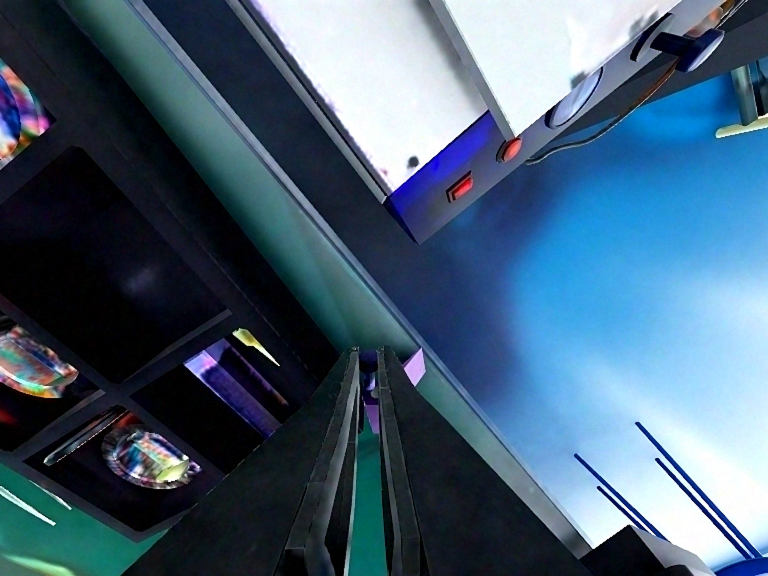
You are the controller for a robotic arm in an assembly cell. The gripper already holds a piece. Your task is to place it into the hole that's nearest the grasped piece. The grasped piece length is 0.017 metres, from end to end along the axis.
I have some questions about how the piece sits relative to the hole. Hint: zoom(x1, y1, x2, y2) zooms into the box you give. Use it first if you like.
zoom(320, 340, 420, 440)
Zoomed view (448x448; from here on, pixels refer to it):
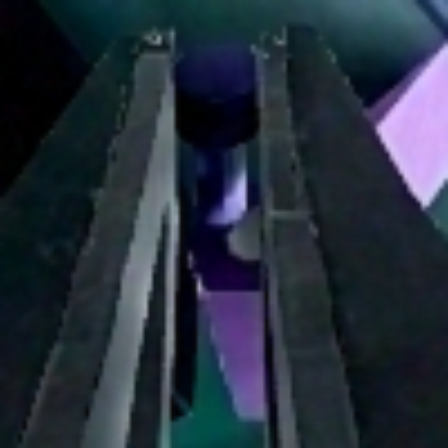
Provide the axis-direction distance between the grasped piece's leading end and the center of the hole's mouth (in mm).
2.2
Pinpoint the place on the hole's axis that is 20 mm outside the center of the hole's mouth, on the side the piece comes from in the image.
(215, 61)
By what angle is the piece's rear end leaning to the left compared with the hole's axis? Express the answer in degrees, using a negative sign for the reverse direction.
-10.2
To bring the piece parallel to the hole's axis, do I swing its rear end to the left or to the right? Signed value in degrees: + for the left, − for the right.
+10.2
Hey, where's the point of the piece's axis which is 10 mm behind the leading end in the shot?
(218, 129)
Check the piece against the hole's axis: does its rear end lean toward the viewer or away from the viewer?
toward
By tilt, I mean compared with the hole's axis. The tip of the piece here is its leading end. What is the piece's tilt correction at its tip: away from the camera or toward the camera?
The tip needs 6.0° toward the camera.
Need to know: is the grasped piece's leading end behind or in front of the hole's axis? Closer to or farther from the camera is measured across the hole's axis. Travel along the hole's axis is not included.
behind
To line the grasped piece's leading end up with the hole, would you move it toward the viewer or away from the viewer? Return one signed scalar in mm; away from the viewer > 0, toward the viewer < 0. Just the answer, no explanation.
-2.3
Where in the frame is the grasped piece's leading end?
(220, 209)
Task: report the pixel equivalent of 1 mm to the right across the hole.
10.4
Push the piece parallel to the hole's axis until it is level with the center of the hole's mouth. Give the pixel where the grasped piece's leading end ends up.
(225, 227)
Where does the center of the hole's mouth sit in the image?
(259, 233)
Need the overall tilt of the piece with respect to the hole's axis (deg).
11.8
